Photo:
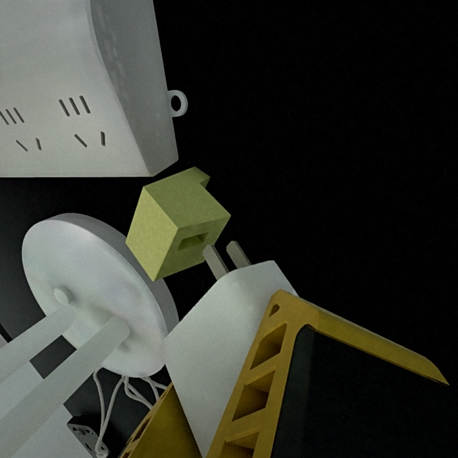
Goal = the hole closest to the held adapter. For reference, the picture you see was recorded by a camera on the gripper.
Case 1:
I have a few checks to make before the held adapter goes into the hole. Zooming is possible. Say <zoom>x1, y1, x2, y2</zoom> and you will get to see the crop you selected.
<zoom>110, 180, 300, 370</zoom>
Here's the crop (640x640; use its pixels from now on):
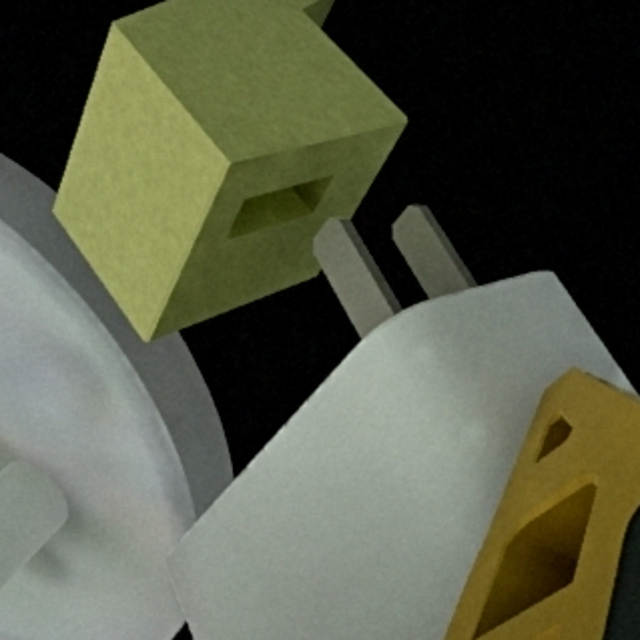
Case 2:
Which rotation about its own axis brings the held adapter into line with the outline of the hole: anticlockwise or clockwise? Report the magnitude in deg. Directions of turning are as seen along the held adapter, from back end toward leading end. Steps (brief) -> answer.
Across its leading end, its midline runs from [354, 236] to [380, 204]
Matched to the hole, that would run from [354, 236] to [379, 204]
So it's rolled about 1° clockwise
Final answer: 1 degree anticlockwise
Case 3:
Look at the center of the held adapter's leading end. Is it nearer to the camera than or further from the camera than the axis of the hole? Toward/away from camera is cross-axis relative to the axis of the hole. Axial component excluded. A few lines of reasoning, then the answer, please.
Leading end at [367, 220], hole at [281, 206]
Gap along the axis ≈ 10.4 mm
Pushed straight in, it lands at [314, 161]
Its miss has a component of 12.0 px nearer to the camera
Scale that way ≈ 3.48 px/mm
Offset = 12.0 / 3.48 = 3.4 mm
Final answer: nearer
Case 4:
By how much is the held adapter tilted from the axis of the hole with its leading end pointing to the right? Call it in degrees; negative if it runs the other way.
10
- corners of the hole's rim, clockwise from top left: [244, 199], [334, 174], [313, 213], [224, 240]
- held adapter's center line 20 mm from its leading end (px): [454, 365]
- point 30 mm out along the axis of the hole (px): [436, 389]
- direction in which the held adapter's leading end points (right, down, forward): [-0.49, -0.76, 0.42]
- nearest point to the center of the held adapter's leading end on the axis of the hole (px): [331, 265]
